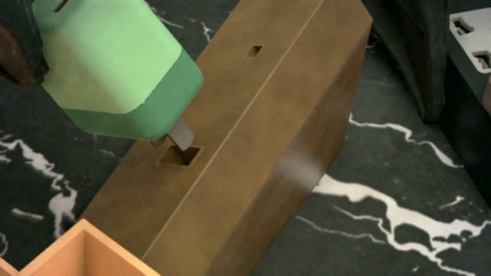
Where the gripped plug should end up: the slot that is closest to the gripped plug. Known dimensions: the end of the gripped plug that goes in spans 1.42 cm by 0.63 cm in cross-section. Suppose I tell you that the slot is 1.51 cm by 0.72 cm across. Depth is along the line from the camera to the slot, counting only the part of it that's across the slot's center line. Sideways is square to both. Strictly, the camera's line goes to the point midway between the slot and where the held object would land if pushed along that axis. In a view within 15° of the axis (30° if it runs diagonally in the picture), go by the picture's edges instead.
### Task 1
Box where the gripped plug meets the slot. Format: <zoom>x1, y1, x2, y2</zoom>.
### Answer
<zoom>60, 20, 240, 200</zoom>
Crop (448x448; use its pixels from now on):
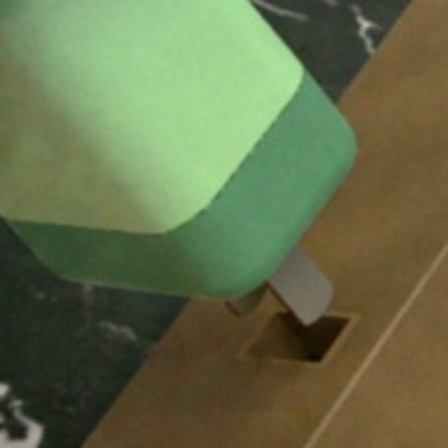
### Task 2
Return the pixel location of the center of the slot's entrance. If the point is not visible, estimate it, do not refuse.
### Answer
(297, 336)
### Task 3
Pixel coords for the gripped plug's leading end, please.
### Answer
(288, 307)
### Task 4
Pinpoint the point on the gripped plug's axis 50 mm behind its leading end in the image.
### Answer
(36, 12)
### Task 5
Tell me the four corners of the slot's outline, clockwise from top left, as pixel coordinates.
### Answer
(275, 311), (351, 318), (319, 363), (244, 355)
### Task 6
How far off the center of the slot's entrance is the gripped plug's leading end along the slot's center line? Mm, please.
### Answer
6 mm
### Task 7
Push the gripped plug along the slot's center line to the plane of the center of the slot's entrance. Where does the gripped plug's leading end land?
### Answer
(318, 340)
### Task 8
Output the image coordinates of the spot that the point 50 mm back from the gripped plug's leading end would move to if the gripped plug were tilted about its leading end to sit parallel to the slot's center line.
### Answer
(31, 13)
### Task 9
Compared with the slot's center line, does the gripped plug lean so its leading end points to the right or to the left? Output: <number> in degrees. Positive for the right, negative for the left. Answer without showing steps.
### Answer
-1
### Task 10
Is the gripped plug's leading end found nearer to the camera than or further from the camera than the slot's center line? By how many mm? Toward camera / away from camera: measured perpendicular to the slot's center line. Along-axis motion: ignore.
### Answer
nearer, 4 mm
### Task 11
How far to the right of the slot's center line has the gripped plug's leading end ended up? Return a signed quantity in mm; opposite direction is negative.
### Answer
2
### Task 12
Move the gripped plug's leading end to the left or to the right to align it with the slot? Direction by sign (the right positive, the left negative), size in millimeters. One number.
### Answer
-2
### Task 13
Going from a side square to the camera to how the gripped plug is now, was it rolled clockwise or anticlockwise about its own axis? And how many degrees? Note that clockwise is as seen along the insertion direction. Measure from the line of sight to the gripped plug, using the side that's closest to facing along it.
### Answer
anticlockwise, 24 degrees
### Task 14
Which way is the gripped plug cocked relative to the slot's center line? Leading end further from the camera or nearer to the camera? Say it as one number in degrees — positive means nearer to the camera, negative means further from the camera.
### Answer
-1
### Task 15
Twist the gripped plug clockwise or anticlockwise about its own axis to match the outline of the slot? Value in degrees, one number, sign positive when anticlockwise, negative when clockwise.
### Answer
1
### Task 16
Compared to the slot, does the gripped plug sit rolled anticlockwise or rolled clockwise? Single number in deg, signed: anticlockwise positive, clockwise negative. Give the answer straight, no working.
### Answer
-1
